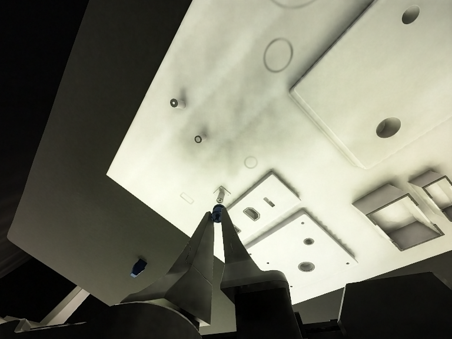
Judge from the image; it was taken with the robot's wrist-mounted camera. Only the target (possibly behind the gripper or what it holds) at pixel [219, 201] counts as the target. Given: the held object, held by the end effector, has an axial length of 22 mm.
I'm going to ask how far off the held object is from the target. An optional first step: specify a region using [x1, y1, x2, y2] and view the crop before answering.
[180, 150, 280, 250]
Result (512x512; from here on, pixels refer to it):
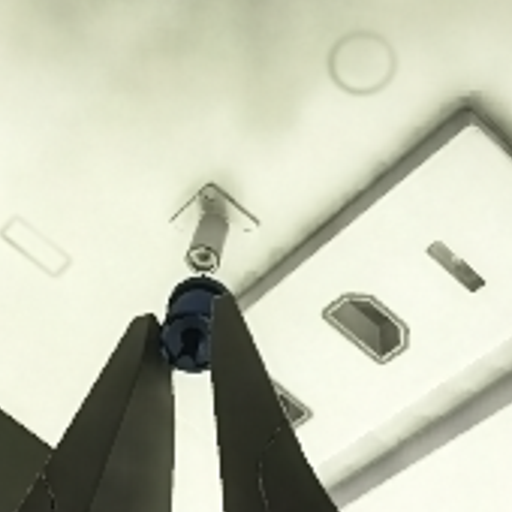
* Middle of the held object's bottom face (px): [202, 306]
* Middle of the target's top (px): [202, 261]
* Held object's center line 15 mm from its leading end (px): [191, 343]
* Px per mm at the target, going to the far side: 3.5
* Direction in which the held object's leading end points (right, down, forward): [0.09, -0.17, 0.98]
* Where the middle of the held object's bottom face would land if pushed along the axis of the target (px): [215, 259]
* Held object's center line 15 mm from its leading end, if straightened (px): [187, 356]
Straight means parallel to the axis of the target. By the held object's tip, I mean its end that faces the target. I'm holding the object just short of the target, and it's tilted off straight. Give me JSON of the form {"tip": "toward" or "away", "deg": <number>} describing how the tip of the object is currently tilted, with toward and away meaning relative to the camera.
{"tip": "away", "deg": 12}
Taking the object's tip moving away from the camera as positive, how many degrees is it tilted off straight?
12°
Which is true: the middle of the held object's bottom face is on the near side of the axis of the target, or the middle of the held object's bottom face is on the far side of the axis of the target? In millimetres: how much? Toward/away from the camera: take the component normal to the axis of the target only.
Near side, 2 mm
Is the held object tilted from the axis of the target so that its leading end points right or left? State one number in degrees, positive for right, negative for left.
0
